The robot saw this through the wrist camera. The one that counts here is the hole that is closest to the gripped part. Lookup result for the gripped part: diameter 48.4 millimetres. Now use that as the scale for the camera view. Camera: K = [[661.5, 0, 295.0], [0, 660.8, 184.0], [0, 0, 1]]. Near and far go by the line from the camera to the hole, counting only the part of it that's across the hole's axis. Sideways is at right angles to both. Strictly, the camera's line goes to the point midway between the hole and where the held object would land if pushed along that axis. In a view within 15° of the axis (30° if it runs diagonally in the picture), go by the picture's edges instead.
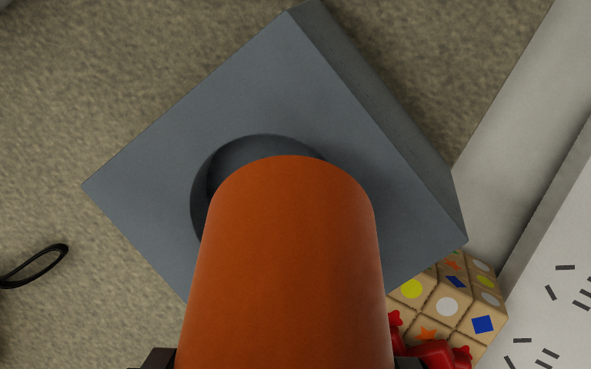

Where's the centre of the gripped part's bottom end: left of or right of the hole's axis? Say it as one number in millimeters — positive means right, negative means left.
+8

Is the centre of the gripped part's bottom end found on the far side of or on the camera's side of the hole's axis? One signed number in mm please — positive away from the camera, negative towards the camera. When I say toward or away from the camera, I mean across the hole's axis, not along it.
-9

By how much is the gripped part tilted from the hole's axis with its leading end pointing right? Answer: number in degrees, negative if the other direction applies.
-12.0

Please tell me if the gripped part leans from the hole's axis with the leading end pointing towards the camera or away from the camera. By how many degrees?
towards, 11.0°

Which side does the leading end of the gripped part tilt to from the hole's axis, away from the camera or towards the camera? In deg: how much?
towards, 11.0°
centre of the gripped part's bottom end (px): (290, 225)
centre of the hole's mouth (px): (268, 213)
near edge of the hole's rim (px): (300, 141)
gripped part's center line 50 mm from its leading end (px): (285, 357)
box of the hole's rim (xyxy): [190, 135, 349, 284]
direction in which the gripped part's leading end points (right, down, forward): [0.02, -0.55, 0.84]
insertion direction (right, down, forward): [0.14, -0.32, 0.94]
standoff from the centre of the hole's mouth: 21 mm
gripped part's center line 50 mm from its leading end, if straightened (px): (257, 310)
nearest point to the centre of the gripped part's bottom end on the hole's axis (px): (255, 238)
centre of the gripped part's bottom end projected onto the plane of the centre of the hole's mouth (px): (300, 200)
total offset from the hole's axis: 12 mm
